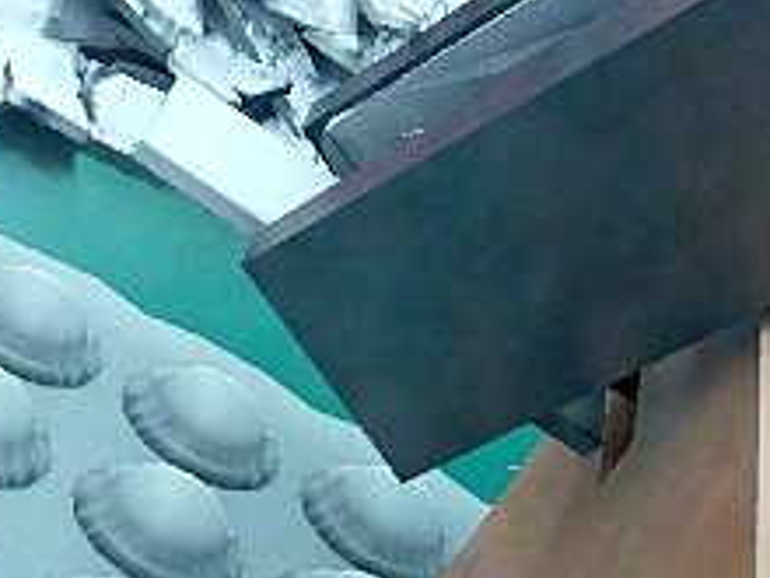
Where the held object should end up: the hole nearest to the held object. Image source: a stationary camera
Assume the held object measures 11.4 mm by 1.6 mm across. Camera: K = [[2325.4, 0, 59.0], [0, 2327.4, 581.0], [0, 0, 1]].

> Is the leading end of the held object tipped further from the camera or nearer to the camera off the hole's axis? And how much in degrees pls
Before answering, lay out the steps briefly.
If it were straight, the held object would be seen about 79° from end-on
It's seen about 76° from end-on
Its tail end leans 79 - 76 = 3° nearer to the camera, so its leading end points further from the camera
Answer: 3 degrees further
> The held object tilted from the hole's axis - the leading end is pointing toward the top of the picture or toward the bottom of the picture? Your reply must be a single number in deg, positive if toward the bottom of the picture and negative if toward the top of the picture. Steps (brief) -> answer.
Leading end at [600, 409]
30 mm back along its center line: [184, 133]
If it were straight, that would be at [166, 162]
The difference has a component of 34.3 px toward the top of the picture
At about 17.15 px/mm, that's 34.3 / 17.15 = 2.0 mm
Its tail end leans asin(2.0 / 30) = 4° that way, so its leading end points toward the bottom of the picture
Answer: 4
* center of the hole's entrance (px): [621, 413]
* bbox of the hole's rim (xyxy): [597, 341, 644, 489]
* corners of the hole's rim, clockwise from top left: [644, 341], [632, 442], [597, 489], [611, 385]
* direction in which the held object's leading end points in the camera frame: [0.84, 0.54, 0.09]
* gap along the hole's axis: 1.3 mm
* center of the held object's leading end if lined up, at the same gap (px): [602, 402]
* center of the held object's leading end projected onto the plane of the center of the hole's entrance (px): [619, 420]
